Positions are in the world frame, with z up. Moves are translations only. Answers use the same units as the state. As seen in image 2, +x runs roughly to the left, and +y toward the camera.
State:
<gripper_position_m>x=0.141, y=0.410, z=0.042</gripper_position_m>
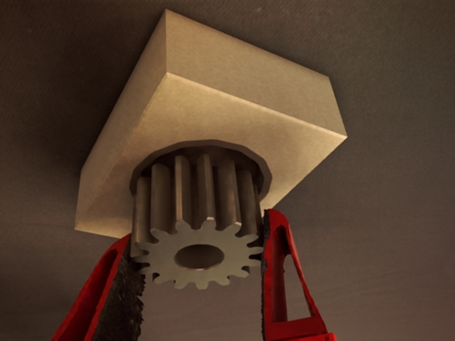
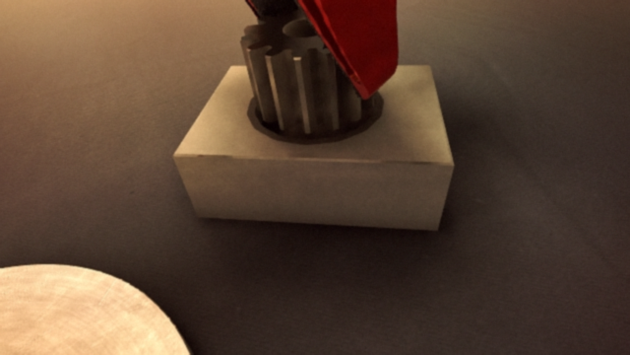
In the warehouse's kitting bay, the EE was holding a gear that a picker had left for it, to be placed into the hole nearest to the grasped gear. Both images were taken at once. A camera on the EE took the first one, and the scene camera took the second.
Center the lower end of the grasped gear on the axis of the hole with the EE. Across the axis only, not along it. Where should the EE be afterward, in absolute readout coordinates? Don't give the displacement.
x=0.142, y=0.408, z=0.042
